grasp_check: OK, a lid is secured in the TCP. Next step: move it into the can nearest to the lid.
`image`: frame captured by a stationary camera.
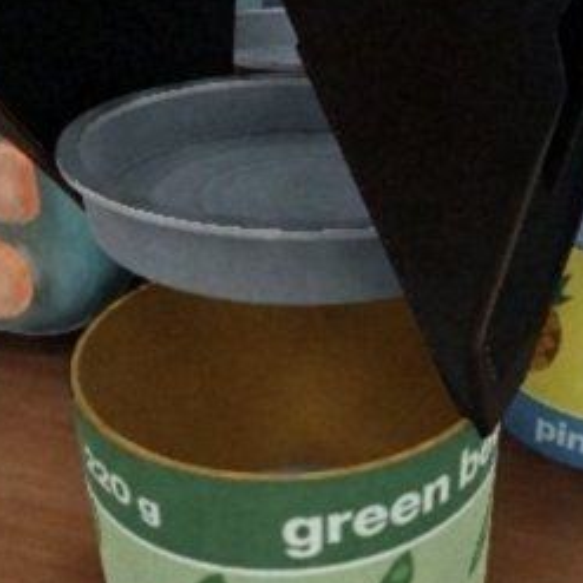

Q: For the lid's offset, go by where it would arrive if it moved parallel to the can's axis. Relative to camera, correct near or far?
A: Near
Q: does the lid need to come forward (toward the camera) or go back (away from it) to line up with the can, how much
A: forward, 4.5 mm
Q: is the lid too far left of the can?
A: no
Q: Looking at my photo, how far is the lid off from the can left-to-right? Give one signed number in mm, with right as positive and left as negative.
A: +2.5 mm
